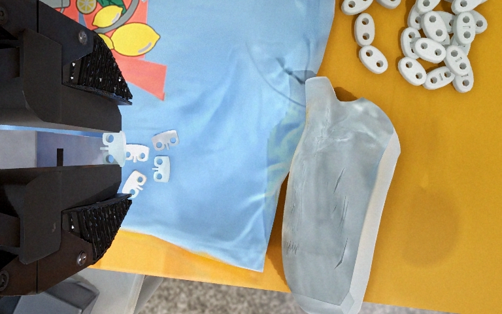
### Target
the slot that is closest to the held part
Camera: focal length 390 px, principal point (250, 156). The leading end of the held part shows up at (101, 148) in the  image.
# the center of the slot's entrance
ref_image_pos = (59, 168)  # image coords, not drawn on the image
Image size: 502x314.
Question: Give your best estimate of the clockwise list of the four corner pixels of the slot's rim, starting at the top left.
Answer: (56, 148), (63, 148), (62, 188), (56, 189)
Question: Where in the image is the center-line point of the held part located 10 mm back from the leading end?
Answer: (120, 148)
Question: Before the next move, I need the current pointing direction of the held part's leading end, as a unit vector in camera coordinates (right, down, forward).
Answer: [-0.99, -0.01, 0.11]
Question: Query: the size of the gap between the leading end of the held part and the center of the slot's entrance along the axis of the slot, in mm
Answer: 25 mm
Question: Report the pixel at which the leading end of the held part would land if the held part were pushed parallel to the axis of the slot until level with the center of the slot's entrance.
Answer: (52, 147)
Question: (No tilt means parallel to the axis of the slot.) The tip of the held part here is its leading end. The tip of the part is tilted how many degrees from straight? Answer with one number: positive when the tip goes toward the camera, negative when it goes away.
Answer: -6°
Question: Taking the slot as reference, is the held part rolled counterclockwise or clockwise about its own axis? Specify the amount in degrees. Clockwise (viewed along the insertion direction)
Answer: counterclockwise, 1°
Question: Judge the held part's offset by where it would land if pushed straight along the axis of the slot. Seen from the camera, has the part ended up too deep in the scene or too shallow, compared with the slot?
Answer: Too shallow
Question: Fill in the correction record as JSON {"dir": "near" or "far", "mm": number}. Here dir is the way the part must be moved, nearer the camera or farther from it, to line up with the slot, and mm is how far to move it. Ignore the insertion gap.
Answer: {"dir": "far", "mm": 8}
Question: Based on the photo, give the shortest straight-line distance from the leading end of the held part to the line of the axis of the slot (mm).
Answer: 13 mm
